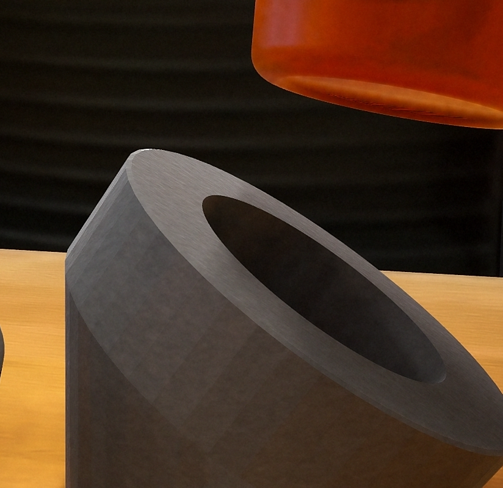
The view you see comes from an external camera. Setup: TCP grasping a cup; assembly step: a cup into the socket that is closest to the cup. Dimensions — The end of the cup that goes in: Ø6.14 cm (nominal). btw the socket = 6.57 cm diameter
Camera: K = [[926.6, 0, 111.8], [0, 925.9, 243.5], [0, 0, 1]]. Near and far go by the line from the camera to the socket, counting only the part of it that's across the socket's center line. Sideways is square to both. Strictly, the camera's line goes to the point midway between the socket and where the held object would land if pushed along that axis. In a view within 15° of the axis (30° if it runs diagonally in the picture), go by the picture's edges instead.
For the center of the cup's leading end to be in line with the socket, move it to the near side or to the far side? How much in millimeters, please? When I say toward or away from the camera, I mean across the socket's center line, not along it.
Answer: Far side, 23 mm
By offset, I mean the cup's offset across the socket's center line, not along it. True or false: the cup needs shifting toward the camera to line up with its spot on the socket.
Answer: False
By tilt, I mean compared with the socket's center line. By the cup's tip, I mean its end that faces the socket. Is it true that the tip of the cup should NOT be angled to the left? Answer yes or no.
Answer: no
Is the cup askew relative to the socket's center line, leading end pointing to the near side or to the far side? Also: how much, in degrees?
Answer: Near side, 9°
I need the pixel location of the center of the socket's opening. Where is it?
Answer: (323, 282)
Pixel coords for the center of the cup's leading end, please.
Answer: (394, 103)
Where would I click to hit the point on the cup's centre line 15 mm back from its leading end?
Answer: (413, 24)
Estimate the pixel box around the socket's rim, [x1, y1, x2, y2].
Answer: [202, 195, 446, 383]
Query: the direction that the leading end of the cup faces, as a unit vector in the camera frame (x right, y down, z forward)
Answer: [-0.20, 0.98, 0.09]
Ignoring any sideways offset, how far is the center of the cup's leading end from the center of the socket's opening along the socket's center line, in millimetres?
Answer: 42 mm
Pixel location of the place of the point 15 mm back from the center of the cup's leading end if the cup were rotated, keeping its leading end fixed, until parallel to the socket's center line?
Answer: (445, 35)
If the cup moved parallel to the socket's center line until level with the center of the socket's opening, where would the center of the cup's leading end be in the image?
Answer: (266, 273)
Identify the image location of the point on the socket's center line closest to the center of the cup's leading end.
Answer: (442, 130)
